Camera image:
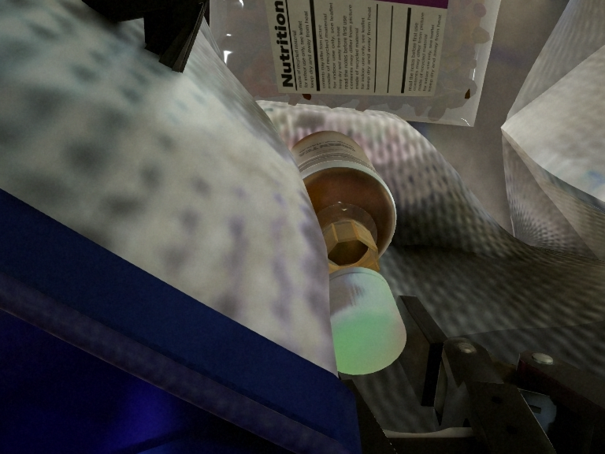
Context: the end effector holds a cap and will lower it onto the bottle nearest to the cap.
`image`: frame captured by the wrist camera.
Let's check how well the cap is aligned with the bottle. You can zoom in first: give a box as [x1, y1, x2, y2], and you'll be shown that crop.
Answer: [220, 180, 430, 390]
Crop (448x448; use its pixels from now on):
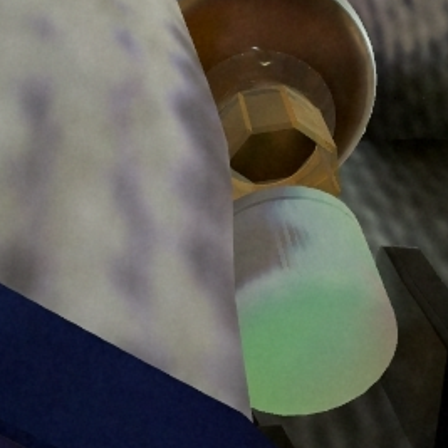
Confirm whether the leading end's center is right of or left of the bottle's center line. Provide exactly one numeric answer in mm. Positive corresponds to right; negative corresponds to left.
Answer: -3.6
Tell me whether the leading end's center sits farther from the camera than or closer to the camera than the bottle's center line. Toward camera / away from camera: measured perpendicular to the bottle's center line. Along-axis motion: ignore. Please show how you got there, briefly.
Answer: Leading end at [278, 253], bottle at [279, 179]
Gap along the axis ≈ 23.2 mm
Pushed straight on, it lands at [265, 196]
Its miss has a component of 13.4 px farther from the camera
Scale that way ≈ 4.51 px/mm
Offset = 13.4 / 4.51 = 3.0 mm
Answer: Farther
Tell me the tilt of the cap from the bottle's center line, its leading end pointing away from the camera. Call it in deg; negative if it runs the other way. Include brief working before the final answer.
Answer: If it were straight, the cap would be seen about 30° from end-on
It's seen about 42° from end-on
Its tail end leans 42 - 30 = 12° farther from the camera, so its leading end points closer to the camera
Answer: -12
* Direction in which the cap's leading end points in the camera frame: [-0.04, -0.53, 0.85]
